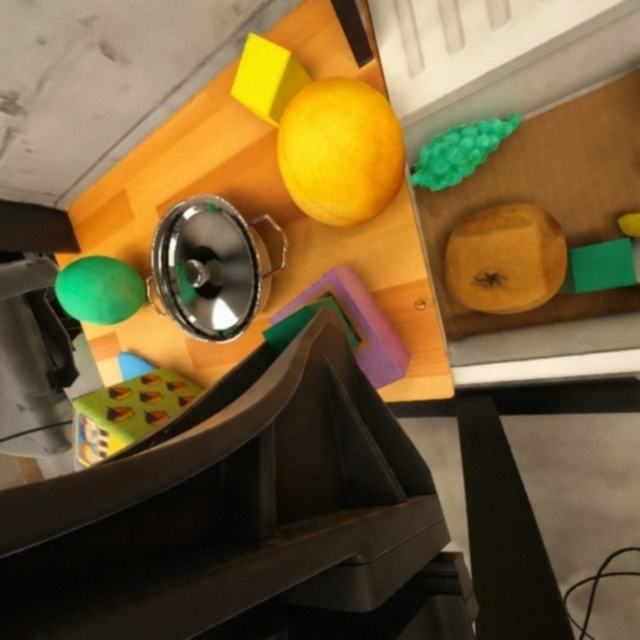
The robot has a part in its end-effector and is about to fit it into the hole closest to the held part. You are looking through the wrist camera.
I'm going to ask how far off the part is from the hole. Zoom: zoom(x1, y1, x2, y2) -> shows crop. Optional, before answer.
zoom(260, 230, 450, 420)
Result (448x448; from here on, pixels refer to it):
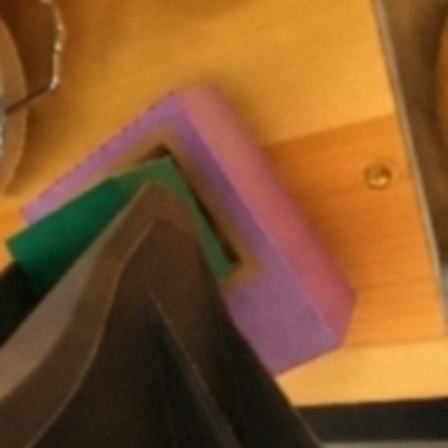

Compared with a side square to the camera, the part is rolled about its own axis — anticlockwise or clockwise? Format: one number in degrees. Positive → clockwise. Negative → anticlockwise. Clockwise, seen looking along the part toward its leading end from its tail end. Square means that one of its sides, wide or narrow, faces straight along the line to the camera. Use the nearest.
4.9

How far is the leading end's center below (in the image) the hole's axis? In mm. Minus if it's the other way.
-2.7

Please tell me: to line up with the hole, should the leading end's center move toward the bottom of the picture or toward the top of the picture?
Down

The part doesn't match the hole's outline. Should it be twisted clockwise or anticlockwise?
anticlockwise

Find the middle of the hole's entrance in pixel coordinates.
[149, 239]

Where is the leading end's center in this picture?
[149, 238]

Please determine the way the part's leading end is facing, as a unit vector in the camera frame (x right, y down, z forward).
[0.41, -0.22, 0.89]

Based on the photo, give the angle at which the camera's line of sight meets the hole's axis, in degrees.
28.1

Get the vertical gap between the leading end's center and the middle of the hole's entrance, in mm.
8.1

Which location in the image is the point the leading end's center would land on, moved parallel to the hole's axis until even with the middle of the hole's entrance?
[162, 230]

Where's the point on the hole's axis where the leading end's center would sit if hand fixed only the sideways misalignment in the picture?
[135, 248]

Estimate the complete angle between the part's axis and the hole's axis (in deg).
0.6
